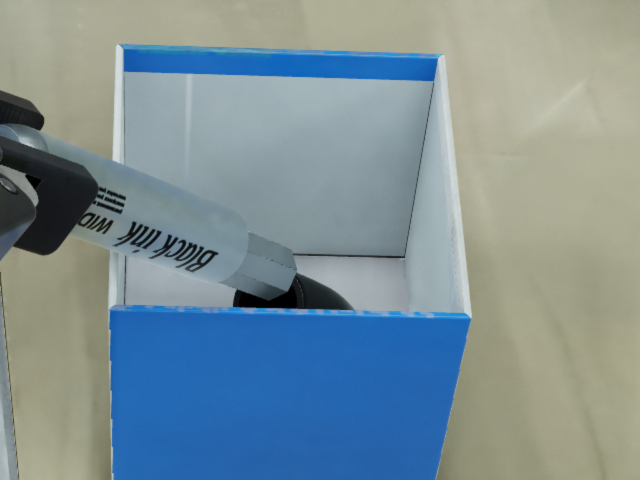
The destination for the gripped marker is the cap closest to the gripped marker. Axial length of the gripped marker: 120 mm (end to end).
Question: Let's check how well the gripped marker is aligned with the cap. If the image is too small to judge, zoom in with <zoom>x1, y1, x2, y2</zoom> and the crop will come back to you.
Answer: <zoom>180, 180, 380, 380</zoom>
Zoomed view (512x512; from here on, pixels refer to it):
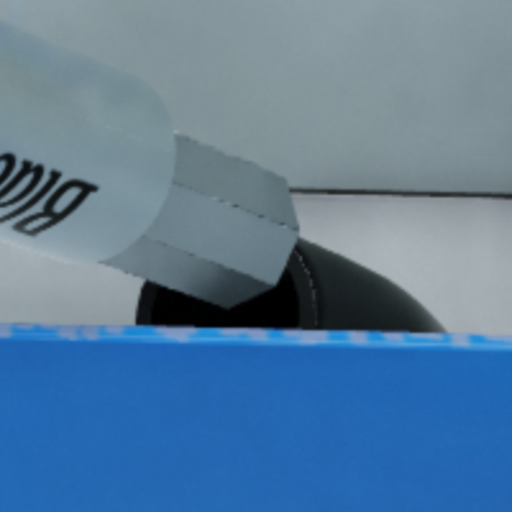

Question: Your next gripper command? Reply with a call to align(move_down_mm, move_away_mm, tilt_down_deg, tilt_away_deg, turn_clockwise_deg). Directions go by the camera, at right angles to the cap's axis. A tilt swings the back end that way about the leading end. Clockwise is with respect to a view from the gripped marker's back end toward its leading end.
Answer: align(8.8, -0.4, -1, -6, 0)
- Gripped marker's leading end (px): (235, 233)
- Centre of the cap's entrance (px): (224, 317)
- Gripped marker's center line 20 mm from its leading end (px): (131, 194)
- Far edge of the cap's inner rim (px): (156, 290)
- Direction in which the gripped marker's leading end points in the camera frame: [0.52, 0.21, 0.83]
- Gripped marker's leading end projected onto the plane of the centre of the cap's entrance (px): (251, 240)
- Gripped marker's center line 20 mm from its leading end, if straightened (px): (149, 198)
